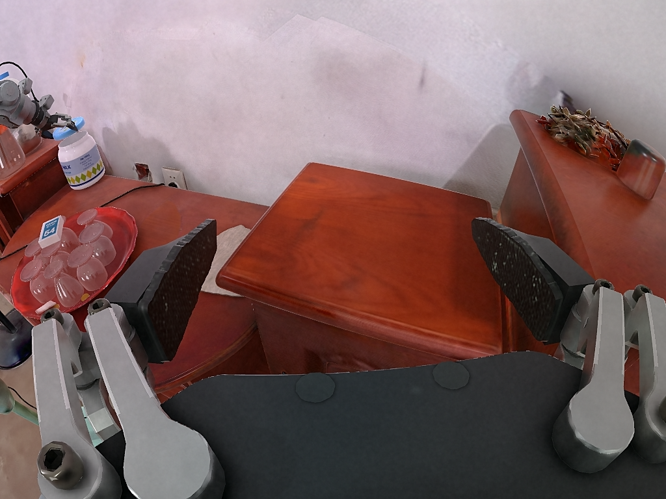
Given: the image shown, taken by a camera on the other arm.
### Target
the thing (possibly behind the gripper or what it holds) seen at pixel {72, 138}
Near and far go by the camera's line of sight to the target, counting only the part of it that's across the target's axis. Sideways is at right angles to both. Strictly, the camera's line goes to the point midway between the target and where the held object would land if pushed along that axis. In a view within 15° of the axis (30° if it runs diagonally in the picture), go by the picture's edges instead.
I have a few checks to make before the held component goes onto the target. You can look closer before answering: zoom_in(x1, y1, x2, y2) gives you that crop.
zoom_in(30, 80, 130, 180)
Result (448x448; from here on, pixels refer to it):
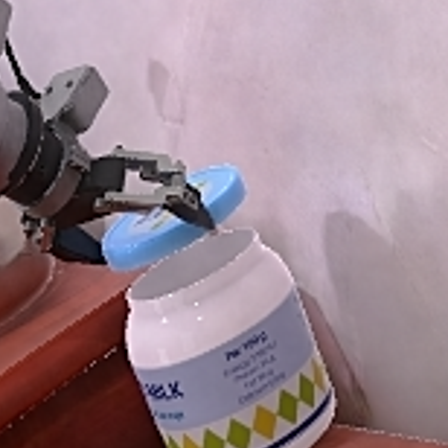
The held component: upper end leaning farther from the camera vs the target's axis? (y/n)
no
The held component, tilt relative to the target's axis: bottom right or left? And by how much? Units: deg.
3 deg right
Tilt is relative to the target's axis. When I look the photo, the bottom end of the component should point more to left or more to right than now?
left
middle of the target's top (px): (191, 264)
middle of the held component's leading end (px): (177, 225)
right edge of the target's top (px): (257, 231)
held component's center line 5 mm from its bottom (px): (174, 220)
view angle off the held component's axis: 74 deg
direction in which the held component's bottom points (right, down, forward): [-0.01, 0.66, 0.75]
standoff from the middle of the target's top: 31.8 mm
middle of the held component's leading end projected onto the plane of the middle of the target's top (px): (190, 264)
